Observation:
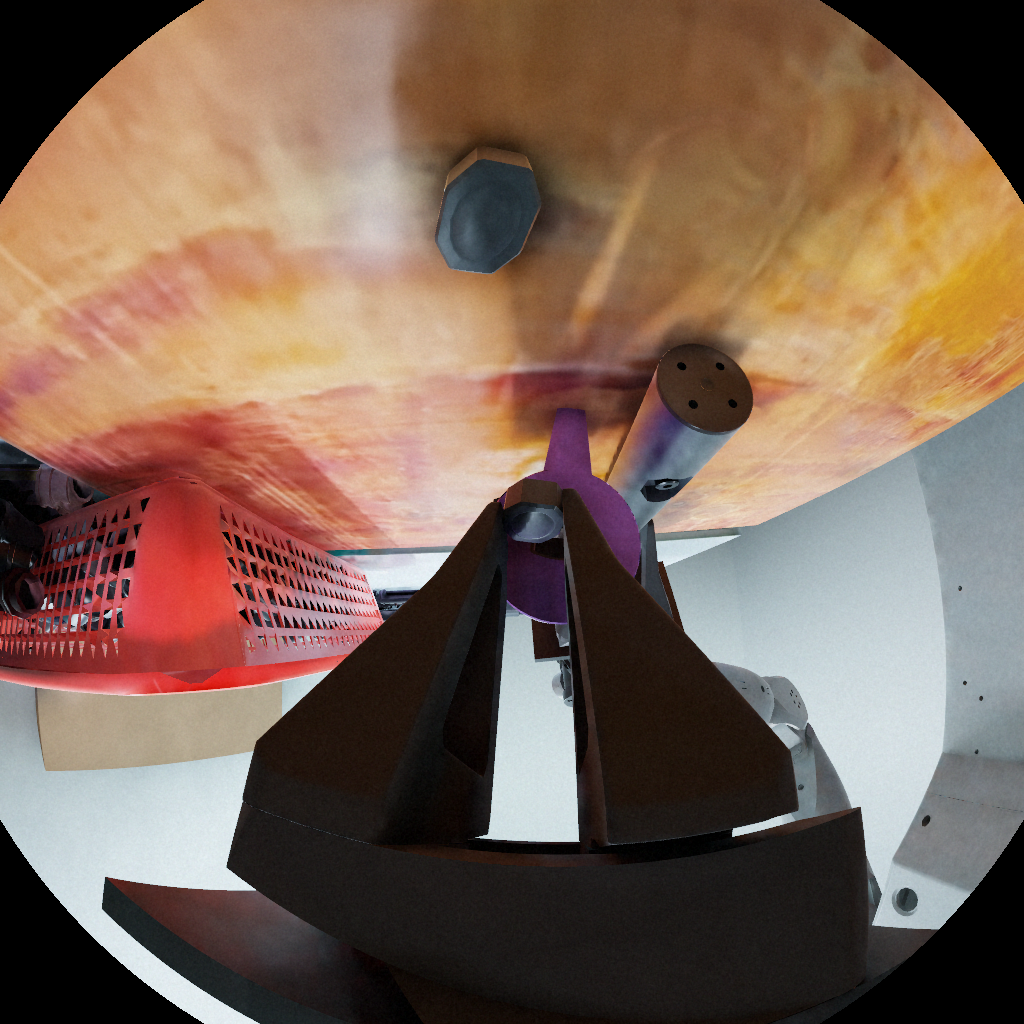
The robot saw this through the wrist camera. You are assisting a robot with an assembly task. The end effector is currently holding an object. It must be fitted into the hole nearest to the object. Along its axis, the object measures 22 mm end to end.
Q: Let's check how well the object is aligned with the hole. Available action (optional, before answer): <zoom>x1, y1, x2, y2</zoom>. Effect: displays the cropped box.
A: <zoom>430, 430, 670, 670</zoom>
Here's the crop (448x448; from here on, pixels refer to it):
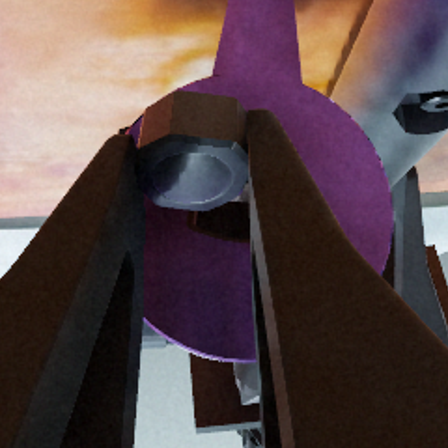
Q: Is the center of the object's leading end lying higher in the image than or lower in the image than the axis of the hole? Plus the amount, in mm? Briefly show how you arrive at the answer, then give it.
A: Leading end at (182, 189), hole at (248, 211)
Gap along the axis ≈ 3.9 mm
Pushed straight in, it lands at (183, 195)
Its miss has a component of 17.3 px up in the image
Scale that way ≈ 6.7 px/mm
Offset = 17.3 / 6.7 = 2.6 mm
=> 2.6 mm higher
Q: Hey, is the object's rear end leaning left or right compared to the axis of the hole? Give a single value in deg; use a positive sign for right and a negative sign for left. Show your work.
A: Leading end at (182, 189)
20 mm back along its center line: (202, 125)
If it were straight, that would be at (179, 151)
The difference has a component of 23.3 px right
At about 8.52 px/mm, that's 23.3 / 8.52 = 2.7 mm
Its rear end leans asin(2.7 / 20) = 8° that way, so its leading end points left
=> 8
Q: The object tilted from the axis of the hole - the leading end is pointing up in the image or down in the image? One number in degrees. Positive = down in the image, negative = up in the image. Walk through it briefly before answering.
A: Leading end at (182, 189)
20 mm back along its center line: (202, 125)
If it were straight, that would be at (179, 151)
The difference has a component of 27.6 px up in the image
At about 8.18 px/mm, that's 27.6 / 8.18 = 3.4 mm
Its rear end leans asin(3.4 / 20) = 10° that way, so its leading end points down in the image
=> 10
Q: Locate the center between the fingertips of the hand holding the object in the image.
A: (193, 156)
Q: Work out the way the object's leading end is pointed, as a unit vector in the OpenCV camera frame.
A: [-0.08, 0.42, 0.90]
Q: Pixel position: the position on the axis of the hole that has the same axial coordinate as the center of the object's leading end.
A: (249, 206)
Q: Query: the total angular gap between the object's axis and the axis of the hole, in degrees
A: 13
